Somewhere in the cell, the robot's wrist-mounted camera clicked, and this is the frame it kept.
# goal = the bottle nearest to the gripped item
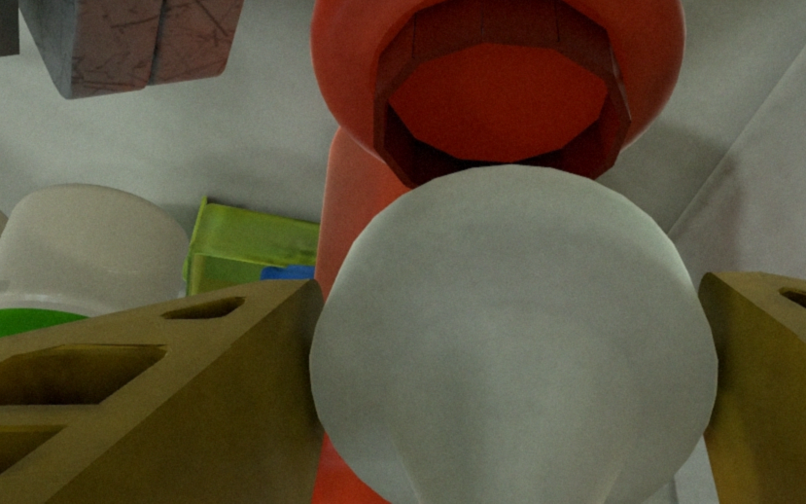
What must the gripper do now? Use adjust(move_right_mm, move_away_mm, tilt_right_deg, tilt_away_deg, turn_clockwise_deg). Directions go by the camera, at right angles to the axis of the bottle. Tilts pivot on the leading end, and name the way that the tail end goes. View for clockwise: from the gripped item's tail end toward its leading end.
adjust(-0.3, -1.9, 2, 27, 0)
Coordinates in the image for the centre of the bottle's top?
(500, 136)
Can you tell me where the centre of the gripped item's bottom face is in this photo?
(512, 324)
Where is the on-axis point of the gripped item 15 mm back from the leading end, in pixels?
(510, 419)
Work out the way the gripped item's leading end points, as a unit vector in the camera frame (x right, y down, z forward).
[0.04, -0.42, 0.91]
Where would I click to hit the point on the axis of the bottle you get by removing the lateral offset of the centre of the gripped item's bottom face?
(508, 317)
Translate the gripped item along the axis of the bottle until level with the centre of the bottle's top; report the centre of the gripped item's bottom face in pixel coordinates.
(503, 145)
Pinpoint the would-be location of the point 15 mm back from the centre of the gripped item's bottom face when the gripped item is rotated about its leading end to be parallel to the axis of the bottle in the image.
(518, 460)
